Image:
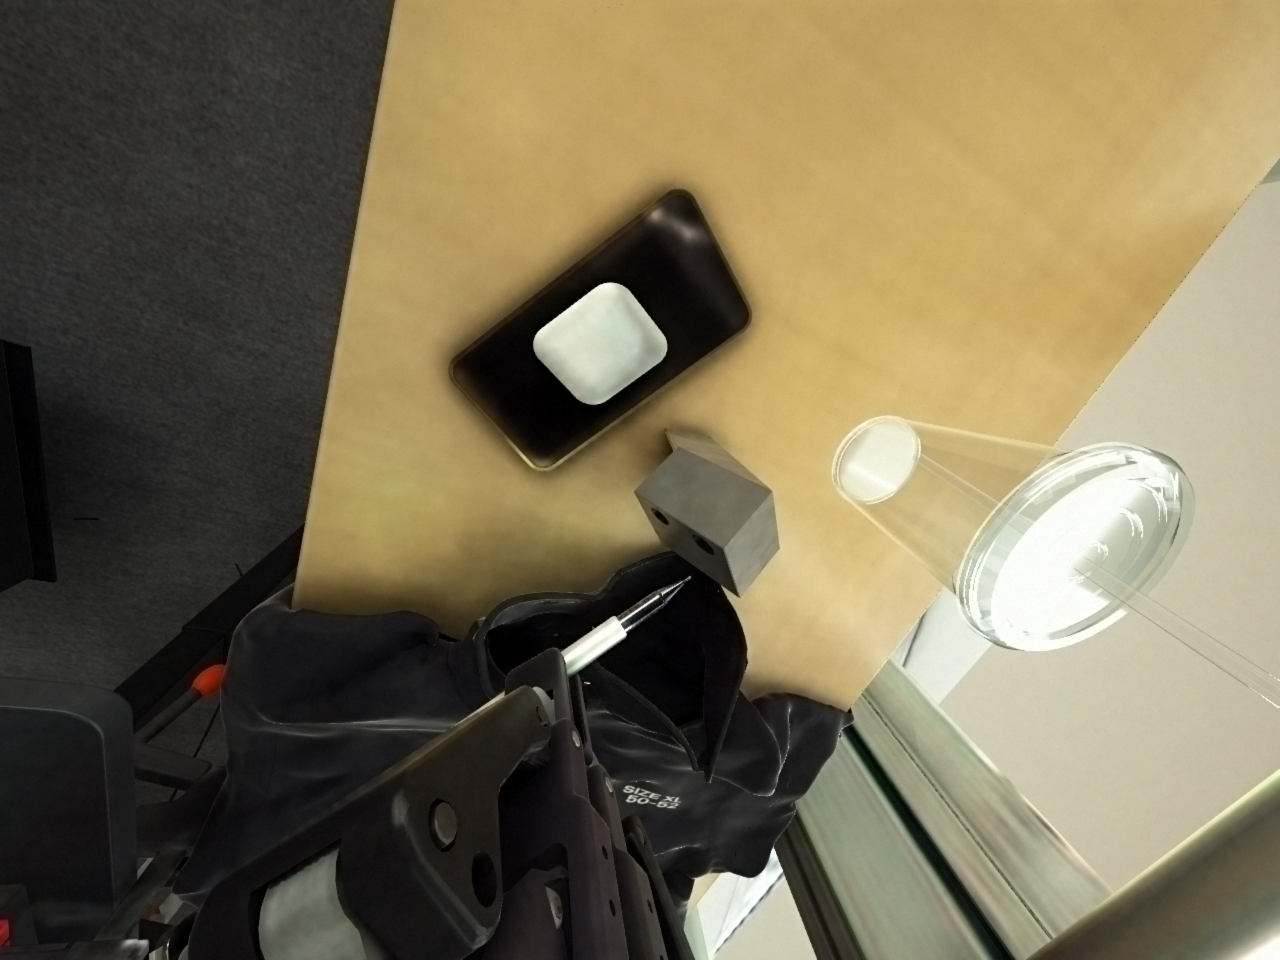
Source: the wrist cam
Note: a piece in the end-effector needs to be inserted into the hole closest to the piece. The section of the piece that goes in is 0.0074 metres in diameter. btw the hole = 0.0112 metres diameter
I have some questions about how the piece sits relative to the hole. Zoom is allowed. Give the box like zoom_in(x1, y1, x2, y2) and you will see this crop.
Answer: zoom_in(610, 500, 750, 640)
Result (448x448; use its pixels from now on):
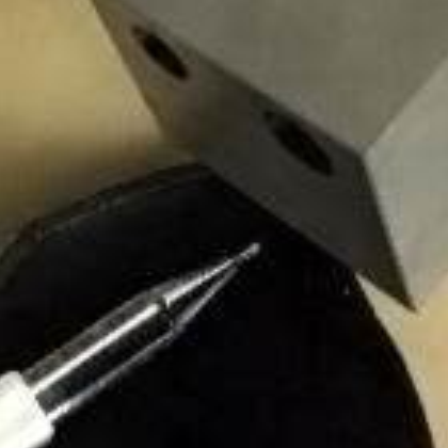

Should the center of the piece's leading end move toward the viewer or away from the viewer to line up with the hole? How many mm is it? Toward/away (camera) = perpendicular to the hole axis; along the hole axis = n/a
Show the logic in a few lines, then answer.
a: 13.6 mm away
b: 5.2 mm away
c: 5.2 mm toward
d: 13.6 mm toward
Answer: Leading end at [257, 245], hole at [298, 143]
Gap along the axis ≈ 15.6 mm
Pushed straight in, it lands at [332, 159]
Its miss has a component of 10.8 px toward the viewer
Scale that way ≈ 2.08 px/mm
Offset = 10.8 / 2.08 = 5.2 mm
So: b

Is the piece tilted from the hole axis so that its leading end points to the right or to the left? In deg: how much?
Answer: 13° right

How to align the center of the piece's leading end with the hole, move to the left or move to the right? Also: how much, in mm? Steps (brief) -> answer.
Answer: Leading end at [257, 245], hole at [298, 143]
Gap along the axis ≈ 15.6 mm
Pushed straight in, it lands at [332, 159]
Its miss has a component of 36.0 px to the right
Scale that way ≈ 7.56 px/mm
Offset = 36.0 / 7.56 = 4.8 mm
So: 4.8 mm left
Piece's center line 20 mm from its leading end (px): [131, 335]
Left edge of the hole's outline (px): [267, 116]
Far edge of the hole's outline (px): [291, 152]
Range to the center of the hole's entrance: 18.1 cm
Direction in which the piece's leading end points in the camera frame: [0.83, -0.51, 0.23]
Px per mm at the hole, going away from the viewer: 2.0
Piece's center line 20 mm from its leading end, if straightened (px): [155, 364]
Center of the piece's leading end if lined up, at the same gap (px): [225, 226]
